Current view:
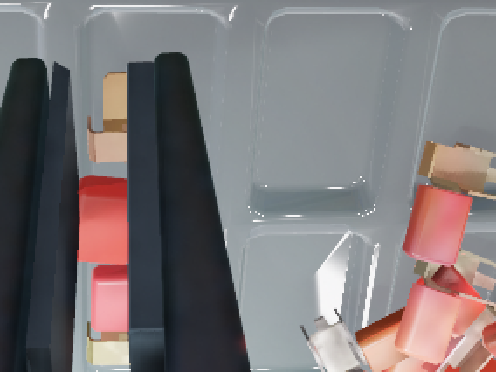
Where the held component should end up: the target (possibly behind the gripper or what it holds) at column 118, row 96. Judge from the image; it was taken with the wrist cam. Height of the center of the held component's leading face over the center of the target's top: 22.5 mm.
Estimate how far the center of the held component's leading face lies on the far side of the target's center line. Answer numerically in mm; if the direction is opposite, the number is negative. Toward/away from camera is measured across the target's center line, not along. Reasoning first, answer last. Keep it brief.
Leading end at [105, 207], target at [118, 96]
Gap along the axis ≈ 22.5 mm
Pushed straight on, it lands at [103, 106]
Its miss has a component of 8.8 px further from the camera
Scale that way ≈ 5.77 px/mm
Offset = 8.8 / 5.77 = 1.5 mm
So: 1.5
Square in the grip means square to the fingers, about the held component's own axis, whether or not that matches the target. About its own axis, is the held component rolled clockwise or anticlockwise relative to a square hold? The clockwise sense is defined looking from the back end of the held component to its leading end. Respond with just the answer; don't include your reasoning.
clockwise
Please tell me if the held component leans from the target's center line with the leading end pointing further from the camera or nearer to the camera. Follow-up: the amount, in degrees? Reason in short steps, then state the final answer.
If it were straight, the held component would be seen about 40° from end-on
It's seen about 41° from end-on
Its back end leans 41 - 40 = 1° further from the camera, so its leading end points nearer to the camera
So: 1° nearer
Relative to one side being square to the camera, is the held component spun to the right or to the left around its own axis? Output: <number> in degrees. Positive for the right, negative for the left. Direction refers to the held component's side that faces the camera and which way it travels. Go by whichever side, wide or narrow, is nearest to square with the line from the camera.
6
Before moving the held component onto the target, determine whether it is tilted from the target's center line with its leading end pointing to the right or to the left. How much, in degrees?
1° right
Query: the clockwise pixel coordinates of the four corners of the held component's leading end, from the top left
[78, 169], [143, 176], [131, 242], [69, 237]
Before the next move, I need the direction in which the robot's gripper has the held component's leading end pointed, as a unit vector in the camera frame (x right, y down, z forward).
[-0.04, -0.53, 0.85]
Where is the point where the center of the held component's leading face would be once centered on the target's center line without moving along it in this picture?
[122, 197]
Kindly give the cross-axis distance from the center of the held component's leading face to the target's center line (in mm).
2.6
